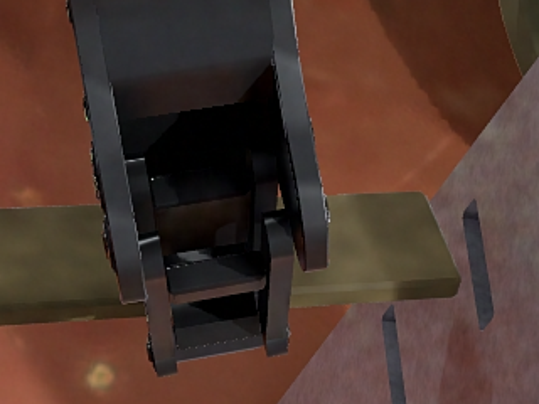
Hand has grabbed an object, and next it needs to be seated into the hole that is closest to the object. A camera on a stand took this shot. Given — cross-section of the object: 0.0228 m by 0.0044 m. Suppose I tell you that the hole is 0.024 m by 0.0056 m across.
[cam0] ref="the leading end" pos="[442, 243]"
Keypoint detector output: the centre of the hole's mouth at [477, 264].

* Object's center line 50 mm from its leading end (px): [139, 258]
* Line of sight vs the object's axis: 70°
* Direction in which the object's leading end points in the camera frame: [0.93, -0.05, 0.37]
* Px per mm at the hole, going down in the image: 5.9
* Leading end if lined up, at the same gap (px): [431, 257]
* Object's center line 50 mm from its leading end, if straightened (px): [148, 199]
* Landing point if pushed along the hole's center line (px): [488, 250]
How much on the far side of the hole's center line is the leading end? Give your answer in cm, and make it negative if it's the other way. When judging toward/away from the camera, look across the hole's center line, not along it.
-0.34
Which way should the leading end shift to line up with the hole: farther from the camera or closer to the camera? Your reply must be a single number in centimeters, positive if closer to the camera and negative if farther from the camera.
-0.34
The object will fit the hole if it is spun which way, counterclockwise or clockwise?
clockwise
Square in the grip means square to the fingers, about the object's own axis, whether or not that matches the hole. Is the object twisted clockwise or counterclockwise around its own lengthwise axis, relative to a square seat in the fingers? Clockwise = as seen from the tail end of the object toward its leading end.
Counterclockwise
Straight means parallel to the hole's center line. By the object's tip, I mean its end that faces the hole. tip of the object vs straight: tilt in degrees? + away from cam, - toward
-4°
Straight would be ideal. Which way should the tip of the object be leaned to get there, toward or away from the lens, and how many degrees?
Away from the lens, 4°
